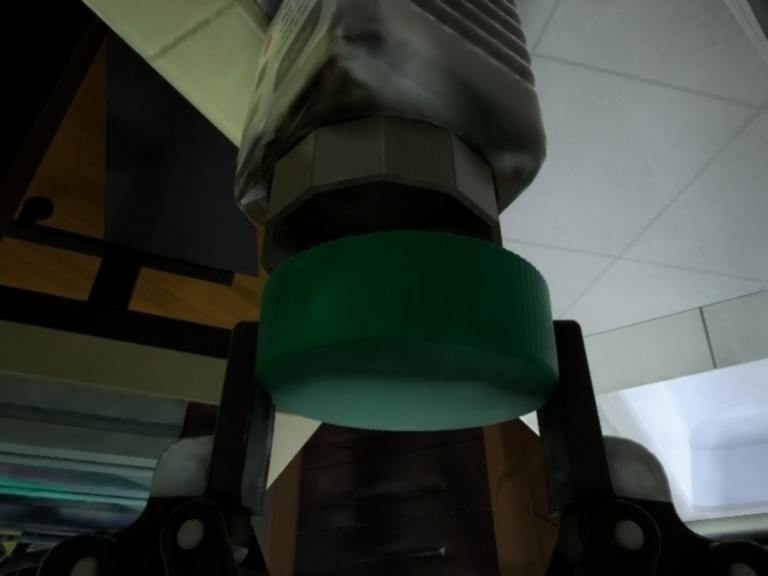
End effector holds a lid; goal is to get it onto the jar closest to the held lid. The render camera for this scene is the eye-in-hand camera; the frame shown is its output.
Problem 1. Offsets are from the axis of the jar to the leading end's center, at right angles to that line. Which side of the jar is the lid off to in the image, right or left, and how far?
Right, 5.1 mm
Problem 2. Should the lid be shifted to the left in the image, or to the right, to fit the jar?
It should be shifted to the left.
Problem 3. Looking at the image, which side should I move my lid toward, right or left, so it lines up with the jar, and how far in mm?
Left, 5.1 mm
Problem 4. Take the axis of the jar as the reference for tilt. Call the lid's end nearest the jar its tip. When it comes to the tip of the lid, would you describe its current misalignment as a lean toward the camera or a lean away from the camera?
Toward
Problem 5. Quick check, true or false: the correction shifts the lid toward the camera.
True
